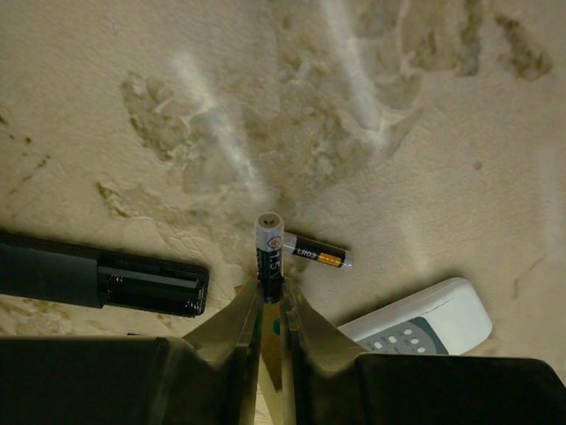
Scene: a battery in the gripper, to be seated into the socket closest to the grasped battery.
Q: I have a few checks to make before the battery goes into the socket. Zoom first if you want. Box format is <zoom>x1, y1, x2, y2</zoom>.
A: <zoom>210, 220, 370, 380</zoom>
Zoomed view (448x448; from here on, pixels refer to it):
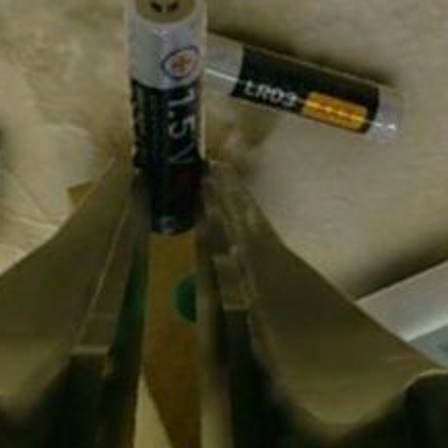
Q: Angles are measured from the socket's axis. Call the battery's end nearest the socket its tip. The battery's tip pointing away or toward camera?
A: away
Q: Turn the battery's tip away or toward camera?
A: toward
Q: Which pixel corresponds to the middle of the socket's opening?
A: x=206, y=297
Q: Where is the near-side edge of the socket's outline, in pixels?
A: x=206, y=324
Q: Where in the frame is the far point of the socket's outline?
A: x=206, y=272
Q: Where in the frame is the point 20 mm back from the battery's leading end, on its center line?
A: x=167, y=124
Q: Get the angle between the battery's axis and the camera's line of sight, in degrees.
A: 36
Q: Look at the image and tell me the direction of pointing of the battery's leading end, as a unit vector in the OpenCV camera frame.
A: [-0.01, 0.76, 0.65]
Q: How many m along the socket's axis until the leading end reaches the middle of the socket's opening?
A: 0.023 m
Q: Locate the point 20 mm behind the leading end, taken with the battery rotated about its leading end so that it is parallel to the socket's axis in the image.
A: x=168, y=109
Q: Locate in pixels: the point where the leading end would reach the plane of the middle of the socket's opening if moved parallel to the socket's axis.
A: x=170, y=308
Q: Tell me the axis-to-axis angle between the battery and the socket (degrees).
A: 9
